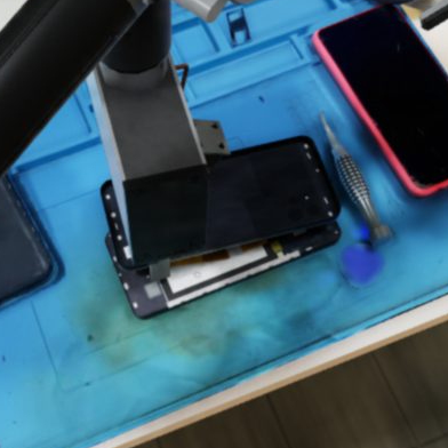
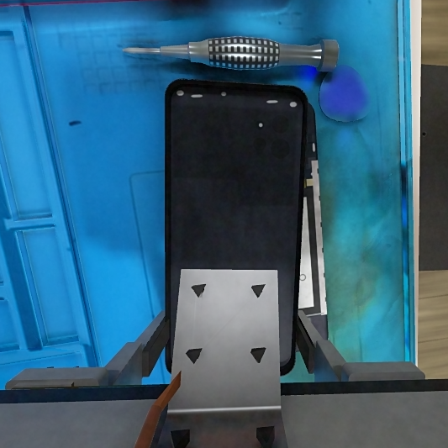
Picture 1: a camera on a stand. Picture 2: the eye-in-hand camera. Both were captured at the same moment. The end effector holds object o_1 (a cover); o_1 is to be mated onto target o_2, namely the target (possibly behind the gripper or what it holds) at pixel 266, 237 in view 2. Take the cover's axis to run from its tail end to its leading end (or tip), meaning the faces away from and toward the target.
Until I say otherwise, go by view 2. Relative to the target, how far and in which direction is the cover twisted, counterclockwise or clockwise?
It's twisted 7° clockwise.
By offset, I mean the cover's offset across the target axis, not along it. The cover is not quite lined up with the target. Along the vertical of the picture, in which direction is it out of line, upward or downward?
Upward
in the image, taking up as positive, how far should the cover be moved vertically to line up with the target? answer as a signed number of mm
-3.9 mm
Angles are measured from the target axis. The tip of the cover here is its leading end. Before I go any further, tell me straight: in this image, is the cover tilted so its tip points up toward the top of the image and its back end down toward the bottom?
No
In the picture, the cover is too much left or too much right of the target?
Too much left
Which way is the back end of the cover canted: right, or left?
It's canted left.
